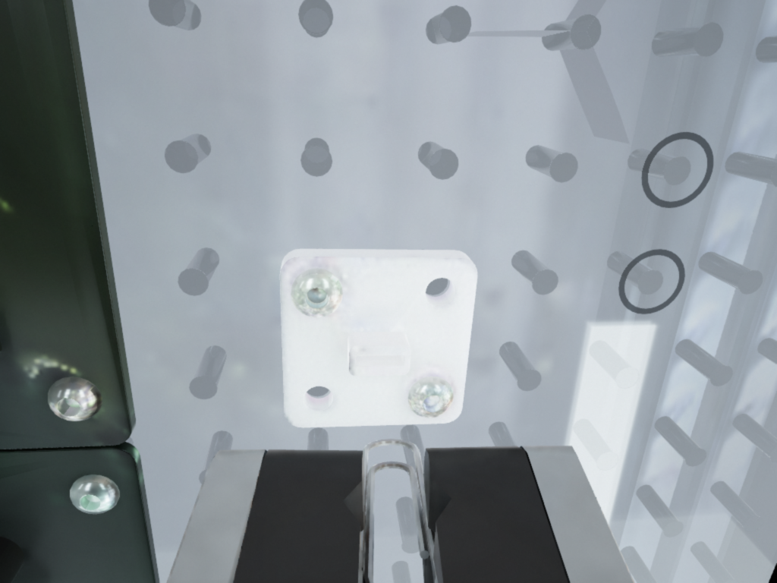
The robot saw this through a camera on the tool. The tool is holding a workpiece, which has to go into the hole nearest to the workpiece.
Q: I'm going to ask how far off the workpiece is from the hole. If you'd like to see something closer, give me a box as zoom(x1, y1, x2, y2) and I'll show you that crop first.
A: zoom(150, 183, 550, 583)
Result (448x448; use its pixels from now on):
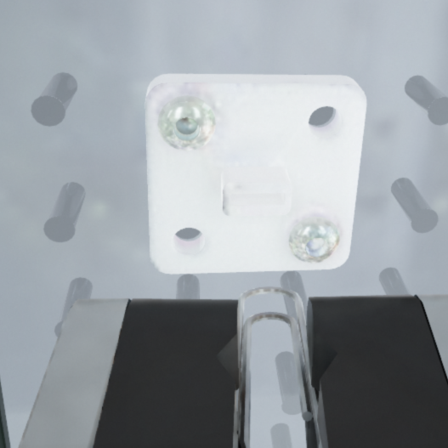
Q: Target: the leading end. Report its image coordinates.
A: (268, 288)
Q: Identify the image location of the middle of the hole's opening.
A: (257, 199)
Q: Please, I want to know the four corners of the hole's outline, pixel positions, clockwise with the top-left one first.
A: (230, 194), (284, 193), (284, 204), (230, 205)
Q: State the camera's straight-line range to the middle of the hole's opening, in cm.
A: 11.0 cm
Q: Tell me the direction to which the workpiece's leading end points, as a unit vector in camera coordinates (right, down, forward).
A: [-0.02, -0.10, 0.99]
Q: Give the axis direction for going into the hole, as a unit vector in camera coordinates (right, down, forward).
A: [-0.12, -0.37, 0.92]
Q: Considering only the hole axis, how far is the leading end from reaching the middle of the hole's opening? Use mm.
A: 33.0 mm
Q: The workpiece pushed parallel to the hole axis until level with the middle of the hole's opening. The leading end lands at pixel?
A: (246, 170)
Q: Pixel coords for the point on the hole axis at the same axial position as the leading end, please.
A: (283, 324)
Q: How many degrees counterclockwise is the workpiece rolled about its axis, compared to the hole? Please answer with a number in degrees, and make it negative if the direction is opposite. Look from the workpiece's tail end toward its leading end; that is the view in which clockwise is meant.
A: 1.9
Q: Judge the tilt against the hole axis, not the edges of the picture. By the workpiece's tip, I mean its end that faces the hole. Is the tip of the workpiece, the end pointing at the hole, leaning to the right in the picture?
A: Yes
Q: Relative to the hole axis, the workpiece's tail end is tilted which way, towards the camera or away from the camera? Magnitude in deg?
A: towards, 17.1 degrees
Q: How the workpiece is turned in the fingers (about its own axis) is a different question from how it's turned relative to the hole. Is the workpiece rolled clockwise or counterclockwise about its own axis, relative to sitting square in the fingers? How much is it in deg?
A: 0.0 degrees
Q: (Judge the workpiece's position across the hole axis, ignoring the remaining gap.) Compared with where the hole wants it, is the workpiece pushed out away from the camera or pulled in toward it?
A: Pulled in
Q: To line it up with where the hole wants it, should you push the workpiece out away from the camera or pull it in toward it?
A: Push out
